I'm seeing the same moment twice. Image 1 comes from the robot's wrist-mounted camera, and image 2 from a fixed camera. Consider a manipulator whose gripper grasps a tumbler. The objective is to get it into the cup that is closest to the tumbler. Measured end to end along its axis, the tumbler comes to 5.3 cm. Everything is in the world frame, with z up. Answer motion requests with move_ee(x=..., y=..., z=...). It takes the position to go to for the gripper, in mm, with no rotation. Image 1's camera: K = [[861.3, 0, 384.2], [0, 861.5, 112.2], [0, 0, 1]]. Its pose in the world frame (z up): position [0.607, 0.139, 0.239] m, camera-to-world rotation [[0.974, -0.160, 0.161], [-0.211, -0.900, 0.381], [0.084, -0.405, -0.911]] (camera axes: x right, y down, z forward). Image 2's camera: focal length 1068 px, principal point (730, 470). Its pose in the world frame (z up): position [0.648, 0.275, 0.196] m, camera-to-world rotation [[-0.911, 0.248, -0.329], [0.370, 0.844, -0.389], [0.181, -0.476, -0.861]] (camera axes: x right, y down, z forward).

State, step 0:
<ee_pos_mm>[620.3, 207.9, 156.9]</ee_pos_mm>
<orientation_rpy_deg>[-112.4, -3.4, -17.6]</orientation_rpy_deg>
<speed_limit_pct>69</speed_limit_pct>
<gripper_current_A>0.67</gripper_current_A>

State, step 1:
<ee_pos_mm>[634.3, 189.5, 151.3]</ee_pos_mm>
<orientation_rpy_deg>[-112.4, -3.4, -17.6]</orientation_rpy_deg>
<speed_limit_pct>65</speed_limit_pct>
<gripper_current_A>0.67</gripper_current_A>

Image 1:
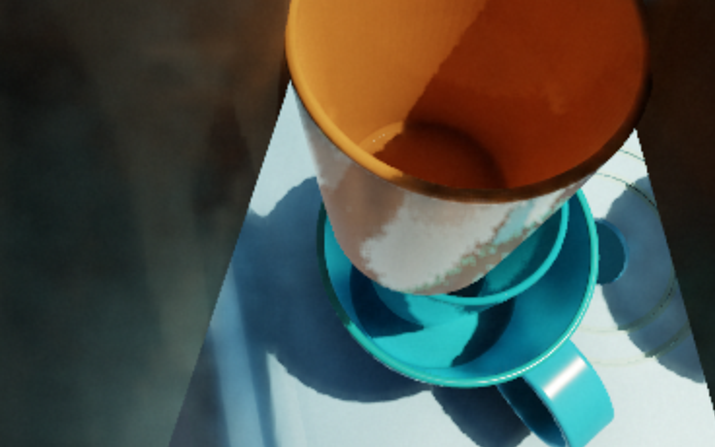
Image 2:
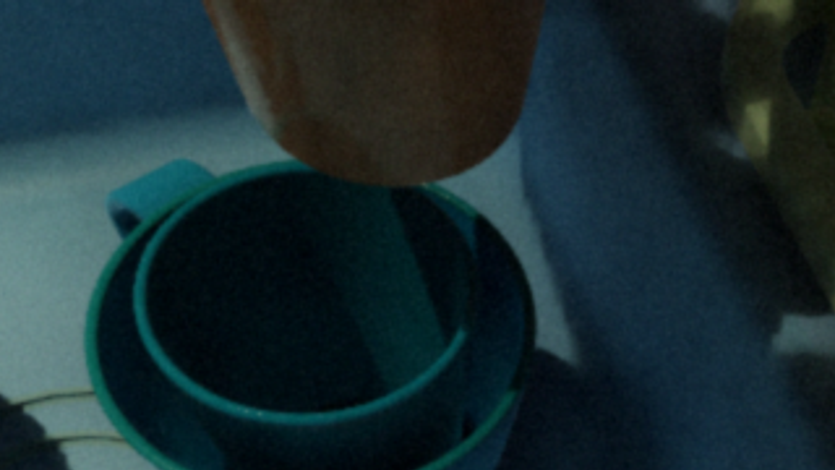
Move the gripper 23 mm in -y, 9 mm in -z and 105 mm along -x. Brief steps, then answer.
Now at [634.3, 189.5, 151.3]
Move by [-105.0, -23.0, -9.0]
x: 634.3 - 105.0 = 529.3
y: 189.5 - 23.0 = 166.5
z: 151.3 - 9.0 = 142.3
So: move_ee(x=529.3, y=166.5, z=142.3)

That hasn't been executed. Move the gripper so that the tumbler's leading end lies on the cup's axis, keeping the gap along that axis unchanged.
move_ee(x=647.5, y=196.2, z=151.3)

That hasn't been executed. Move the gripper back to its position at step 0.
move_ee(x=620.3, y=207.9, z=156.9)
